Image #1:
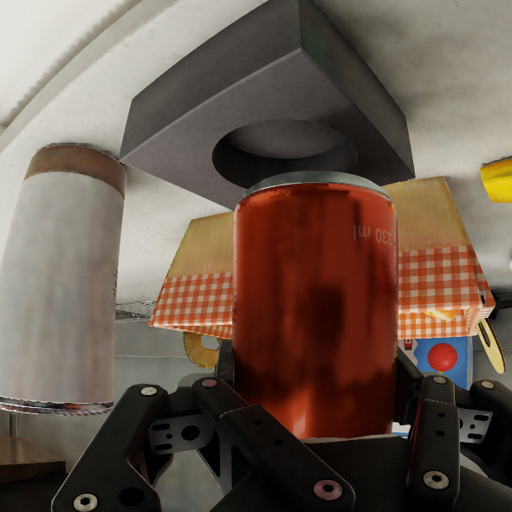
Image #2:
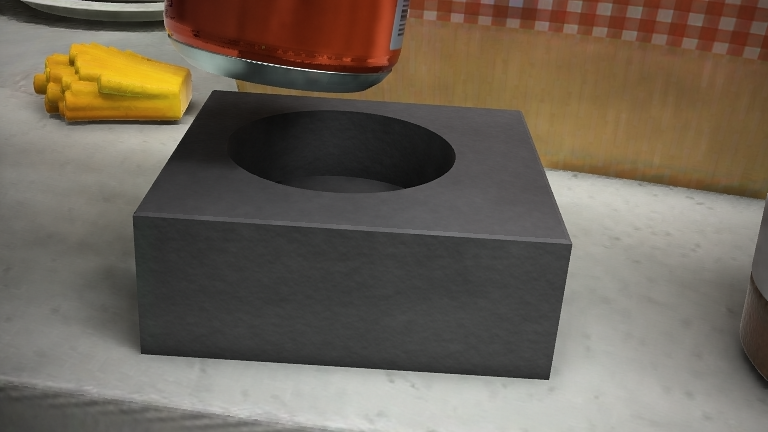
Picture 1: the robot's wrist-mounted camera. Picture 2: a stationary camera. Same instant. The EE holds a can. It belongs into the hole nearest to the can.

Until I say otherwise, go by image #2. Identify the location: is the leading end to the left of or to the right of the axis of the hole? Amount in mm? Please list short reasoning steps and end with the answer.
Leading end at [279, 72], hole at [341, 147]
Gap along the axis ≈ 22.5 mm
Pushed straight in, it lands at [278, 147]
Its miss has a component of 63.7 px to the left
Scale that way ≈ 3.4 px/mm
Offset = 63.7 / 3.4 = 18.7 mm
Final answer: left, 18.7 mm
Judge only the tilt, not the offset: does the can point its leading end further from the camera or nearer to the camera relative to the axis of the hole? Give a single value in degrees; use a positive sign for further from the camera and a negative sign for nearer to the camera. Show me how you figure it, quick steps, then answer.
Leading end at [279, 72]
10 mm back along its center line: [283, 37]
If it were straight, that would be at [279, 37]
The difference has a component of 1.2 px further from the camera
At about 0.9 px/mm, that's 1.2 / 0.9 = 1.3 mm
Its tail end leans asin(1.3 / 10) = 7° that way, so its leading end points nearer to the camera
Final answer: -7
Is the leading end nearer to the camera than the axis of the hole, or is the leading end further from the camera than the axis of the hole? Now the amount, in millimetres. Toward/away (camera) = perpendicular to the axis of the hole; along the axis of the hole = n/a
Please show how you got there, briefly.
Image #2: leading end at [279, 72], hole at [341, 147]
Image #1: leading end at [315, 191], hole at [284, 162]
Let g be the gap along the axis, d the offset away from image #2's camera, and s the offset to the right in image #2
s ≈ -18.7 mm
In image #2 it looks 20.0 mm out along the axis: 0.93 g + 0.36 d + 0.01 s = 20.0
In image #1 it looks 12.6 mm across the axis (right is positive): 0.67 d - 0.75 s = 12.6
Solving: g = 22.5 mm, d = -2.1 mm
Final answer: nearer, 2.1 mm
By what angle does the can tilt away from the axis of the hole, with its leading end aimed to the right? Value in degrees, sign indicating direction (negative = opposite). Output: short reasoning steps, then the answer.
Leading end at [279, 72]
10 mm back along its center line: [283, 37]
If it were straight, that would be at [279, 37]
The difference has a component of 4.0 px to the right
At about 3.62 px/mm, that's 4.0 / 3.62 = 1.1 mm
Its tail end leans asin(1.1 / 10) = 6° that way, so its leading end points to the left
Final answer: -6
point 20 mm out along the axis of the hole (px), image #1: [284, 200]
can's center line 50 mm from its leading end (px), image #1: [315, 313]
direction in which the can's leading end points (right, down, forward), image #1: [0.01, -1.00, 0.00]
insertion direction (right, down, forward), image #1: [0.03, -0.98, 0.17]
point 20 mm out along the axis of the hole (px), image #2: [344, 81]
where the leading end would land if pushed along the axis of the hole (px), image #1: [313, 146]
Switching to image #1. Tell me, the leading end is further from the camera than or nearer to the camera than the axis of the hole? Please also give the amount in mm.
nearer, 13.5 mm
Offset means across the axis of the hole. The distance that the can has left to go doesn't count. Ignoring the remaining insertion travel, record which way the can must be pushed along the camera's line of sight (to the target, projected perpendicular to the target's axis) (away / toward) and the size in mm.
Away, 13.5 mm
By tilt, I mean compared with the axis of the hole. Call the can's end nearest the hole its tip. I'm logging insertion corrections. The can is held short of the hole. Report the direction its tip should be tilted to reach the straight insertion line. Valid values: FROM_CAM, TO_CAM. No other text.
FROM_CAM
